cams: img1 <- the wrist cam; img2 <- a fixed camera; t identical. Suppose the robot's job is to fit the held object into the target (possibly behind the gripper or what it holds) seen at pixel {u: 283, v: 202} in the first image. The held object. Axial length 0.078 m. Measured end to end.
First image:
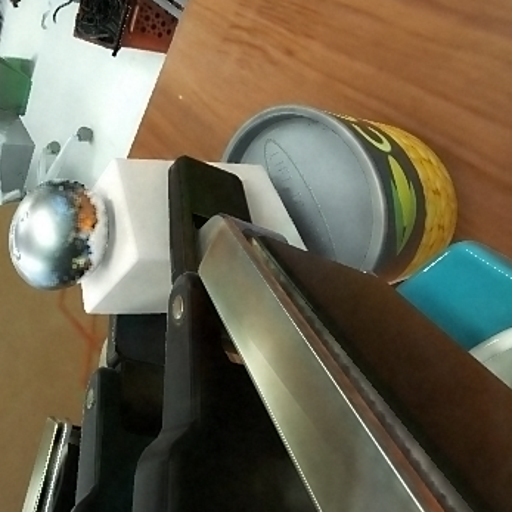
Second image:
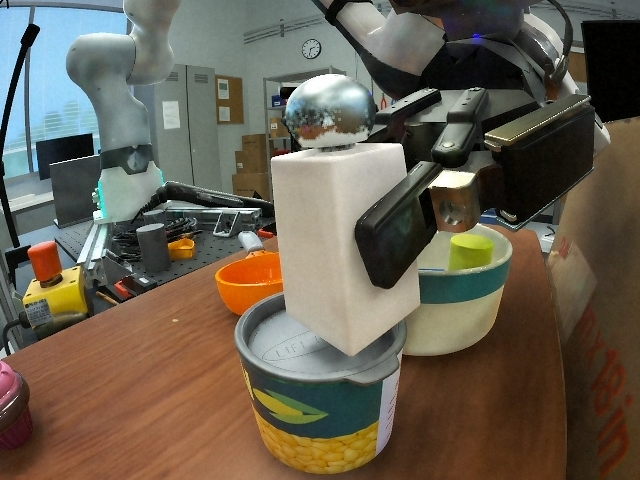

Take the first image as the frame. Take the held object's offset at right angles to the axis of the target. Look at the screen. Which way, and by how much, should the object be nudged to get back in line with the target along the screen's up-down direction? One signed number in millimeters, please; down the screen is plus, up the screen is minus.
-10.6 mm

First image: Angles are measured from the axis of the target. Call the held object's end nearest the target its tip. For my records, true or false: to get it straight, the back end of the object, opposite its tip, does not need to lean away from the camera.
True

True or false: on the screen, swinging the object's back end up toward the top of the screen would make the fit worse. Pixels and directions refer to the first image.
True

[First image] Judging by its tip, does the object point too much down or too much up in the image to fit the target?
down

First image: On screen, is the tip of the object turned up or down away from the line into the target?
down

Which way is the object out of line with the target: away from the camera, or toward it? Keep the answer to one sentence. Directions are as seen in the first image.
It is out of line away from the camera.

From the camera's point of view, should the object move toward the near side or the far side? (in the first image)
Toward the near side.

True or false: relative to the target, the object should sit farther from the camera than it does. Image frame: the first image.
False

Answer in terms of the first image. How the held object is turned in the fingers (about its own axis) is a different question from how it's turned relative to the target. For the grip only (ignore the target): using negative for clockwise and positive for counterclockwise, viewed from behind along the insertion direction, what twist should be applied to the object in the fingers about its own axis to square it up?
3°
